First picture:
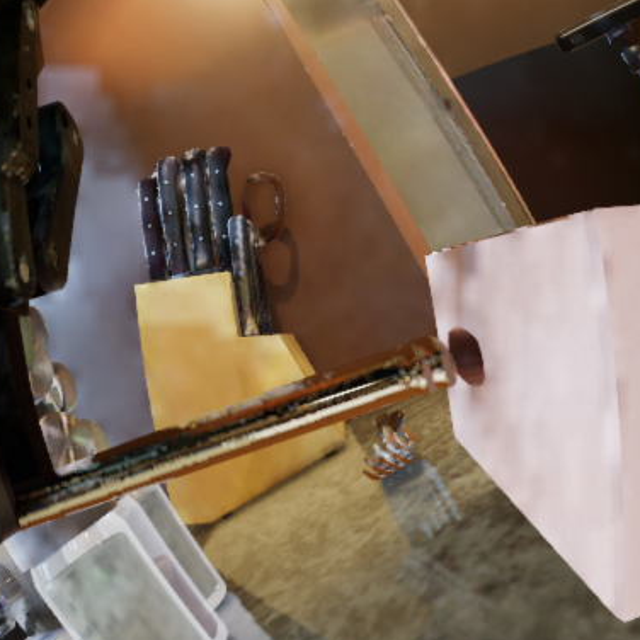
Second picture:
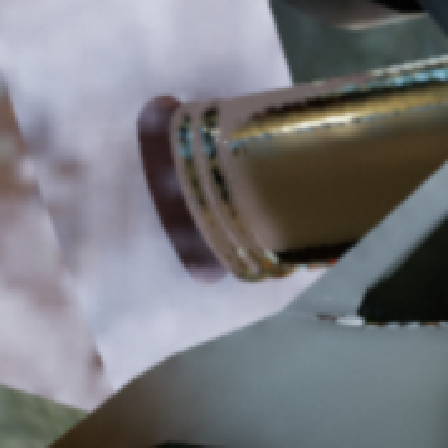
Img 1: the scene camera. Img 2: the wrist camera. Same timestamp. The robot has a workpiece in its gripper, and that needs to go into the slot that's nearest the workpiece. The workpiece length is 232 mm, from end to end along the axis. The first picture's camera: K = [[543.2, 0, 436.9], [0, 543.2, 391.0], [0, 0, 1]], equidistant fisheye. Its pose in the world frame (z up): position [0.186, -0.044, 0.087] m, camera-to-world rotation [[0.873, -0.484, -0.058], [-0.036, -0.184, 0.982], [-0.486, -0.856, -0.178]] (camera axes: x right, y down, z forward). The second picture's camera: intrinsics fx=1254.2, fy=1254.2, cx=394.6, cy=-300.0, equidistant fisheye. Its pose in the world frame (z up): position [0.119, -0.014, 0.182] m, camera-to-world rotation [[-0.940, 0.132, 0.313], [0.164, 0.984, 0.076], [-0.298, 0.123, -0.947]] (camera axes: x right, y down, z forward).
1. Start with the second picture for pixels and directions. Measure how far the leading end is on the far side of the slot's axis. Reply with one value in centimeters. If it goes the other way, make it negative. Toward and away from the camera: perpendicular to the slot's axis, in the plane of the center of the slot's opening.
-0.03

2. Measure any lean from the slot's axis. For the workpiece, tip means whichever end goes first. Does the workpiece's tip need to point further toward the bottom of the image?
No

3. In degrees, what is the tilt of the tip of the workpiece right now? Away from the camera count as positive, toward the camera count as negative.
-3°

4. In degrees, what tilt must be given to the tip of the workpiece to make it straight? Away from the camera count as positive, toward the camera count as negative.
+3°

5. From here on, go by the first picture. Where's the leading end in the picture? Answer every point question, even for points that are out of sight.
(443, 357)

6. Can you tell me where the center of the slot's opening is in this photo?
(464, 356)

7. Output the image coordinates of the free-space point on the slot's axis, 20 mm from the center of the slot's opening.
(346, 380)

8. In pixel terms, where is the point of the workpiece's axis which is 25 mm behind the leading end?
(299, 407)

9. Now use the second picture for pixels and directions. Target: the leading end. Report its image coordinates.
(206, 195)

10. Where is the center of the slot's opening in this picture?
(187, 191)

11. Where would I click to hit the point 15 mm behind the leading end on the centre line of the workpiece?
(308, 178)

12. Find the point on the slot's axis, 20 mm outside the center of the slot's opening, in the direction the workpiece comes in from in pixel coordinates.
(316, 196)

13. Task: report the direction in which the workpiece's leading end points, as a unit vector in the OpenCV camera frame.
[-0.78, 0.36, 0.52]

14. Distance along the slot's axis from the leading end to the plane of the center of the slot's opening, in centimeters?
0.34 cm

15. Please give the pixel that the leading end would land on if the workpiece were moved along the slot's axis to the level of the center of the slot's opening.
(186, 194)

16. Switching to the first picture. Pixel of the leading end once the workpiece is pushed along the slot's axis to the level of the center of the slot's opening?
(463, 353)

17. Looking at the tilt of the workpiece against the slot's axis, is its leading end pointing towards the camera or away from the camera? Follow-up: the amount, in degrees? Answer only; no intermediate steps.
5 degrees away

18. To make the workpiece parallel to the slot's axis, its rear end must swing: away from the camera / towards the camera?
away
